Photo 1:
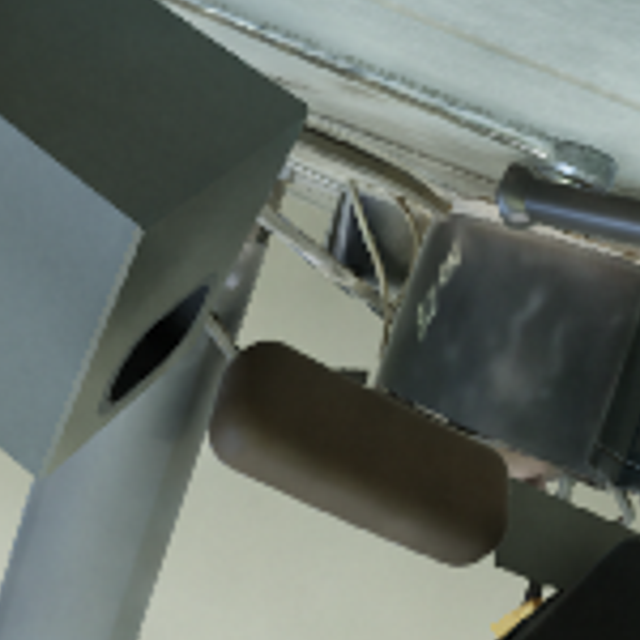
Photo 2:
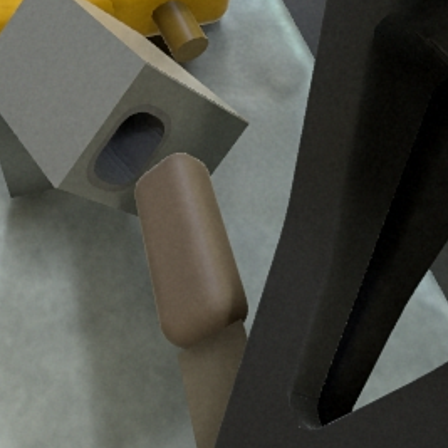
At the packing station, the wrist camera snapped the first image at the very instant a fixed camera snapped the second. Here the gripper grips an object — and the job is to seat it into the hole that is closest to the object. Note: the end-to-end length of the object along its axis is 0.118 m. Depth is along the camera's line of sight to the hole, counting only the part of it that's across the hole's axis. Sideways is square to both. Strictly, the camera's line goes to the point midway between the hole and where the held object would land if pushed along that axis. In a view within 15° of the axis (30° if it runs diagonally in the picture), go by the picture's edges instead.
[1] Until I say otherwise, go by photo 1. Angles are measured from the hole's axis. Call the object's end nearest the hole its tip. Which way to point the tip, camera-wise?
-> Away from the camera.

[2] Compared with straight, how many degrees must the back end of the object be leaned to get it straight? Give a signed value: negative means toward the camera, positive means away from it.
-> -22°

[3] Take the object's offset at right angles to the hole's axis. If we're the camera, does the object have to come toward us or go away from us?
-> away from us

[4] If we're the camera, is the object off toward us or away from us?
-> toward us

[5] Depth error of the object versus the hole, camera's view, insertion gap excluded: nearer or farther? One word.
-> nearer

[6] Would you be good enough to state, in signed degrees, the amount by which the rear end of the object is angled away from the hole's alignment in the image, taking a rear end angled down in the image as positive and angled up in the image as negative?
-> -9°

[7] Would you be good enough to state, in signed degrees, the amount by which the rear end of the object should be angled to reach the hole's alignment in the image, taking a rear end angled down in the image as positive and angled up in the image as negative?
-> +9°

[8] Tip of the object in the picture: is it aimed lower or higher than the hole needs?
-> lower
